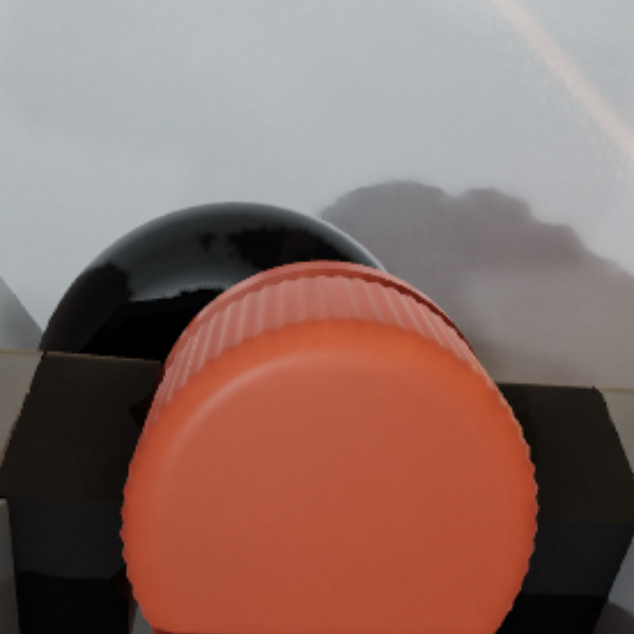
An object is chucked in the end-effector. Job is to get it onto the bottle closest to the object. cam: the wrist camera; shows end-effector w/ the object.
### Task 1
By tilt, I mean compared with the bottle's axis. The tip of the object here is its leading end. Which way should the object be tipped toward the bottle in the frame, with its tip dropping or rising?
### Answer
dropping
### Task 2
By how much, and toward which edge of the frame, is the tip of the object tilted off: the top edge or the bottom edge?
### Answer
15° toward the top edge
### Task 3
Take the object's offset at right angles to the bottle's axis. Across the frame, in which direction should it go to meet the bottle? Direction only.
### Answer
left
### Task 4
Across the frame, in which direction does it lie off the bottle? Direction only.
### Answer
right
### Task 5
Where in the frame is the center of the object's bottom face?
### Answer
[321, 424]
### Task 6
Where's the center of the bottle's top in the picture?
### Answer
[181, 418]
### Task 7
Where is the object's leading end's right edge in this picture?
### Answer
[484, 420]
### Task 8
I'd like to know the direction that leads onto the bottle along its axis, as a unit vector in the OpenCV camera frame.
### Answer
[-0.06, 0.18, 0.98]
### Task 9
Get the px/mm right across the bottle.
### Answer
10.5
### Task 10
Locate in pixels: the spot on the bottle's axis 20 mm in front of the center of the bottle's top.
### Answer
[140, 439]
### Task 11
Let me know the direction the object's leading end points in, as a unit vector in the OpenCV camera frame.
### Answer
[-0.11, -0.08, 0.99]
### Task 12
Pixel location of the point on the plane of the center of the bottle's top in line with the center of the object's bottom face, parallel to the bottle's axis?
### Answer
[321, 420]
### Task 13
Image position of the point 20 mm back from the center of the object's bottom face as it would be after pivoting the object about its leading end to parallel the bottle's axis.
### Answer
[320, 448]
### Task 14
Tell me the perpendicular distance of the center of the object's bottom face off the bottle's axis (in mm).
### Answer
13.4 mm
